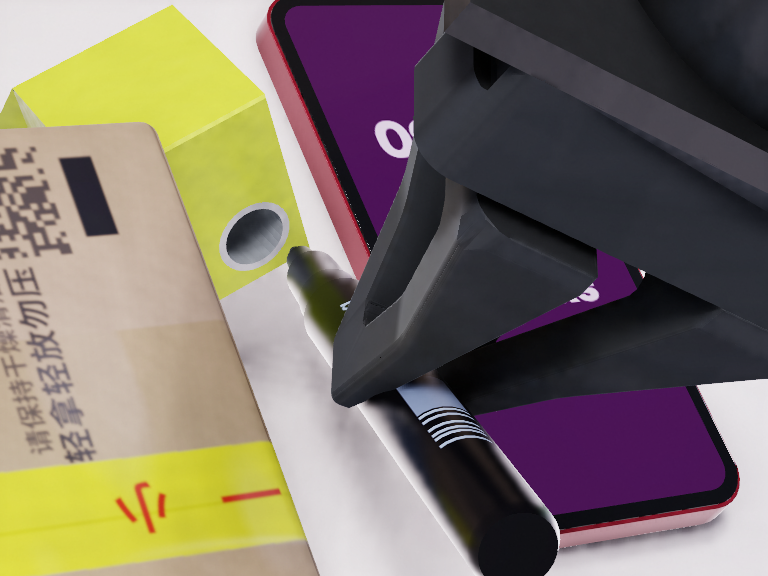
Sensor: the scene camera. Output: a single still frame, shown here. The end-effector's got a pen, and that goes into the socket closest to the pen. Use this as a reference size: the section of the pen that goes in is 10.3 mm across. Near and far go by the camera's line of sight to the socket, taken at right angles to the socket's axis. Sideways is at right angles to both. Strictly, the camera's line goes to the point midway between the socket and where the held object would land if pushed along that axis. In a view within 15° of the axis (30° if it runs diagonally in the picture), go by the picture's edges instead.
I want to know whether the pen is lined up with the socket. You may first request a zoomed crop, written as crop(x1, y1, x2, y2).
crop(160, 140, 420, 400)
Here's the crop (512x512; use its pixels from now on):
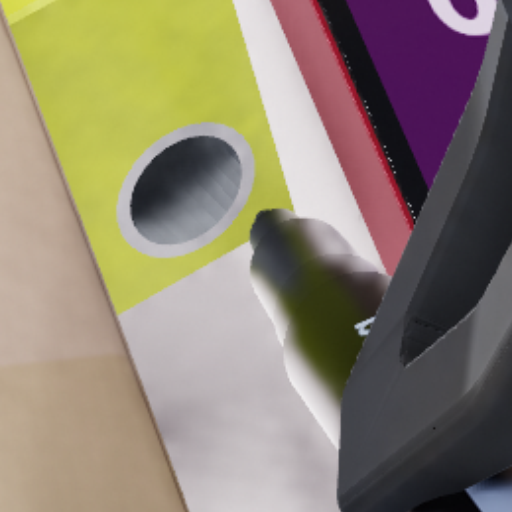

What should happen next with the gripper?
Tilt the pen's tail end 3° to the right and 22° further from the camera, pivoting on its leading end. Shift the pen 3.7 mm to the left and 8.1 mm nearer to the camera. Then push it straight in.

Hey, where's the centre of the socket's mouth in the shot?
(186, 190)

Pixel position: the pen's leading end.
(263, 217)

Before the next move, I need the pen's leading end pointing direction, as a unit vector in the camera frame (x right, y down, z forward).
[-0.27, -0.33, 0.90]

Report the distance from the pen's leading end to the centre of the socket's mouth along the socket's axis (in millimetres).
2.0 mm

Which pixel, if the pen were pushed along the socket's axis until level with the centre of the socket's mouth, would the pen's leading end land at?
(253, 207)
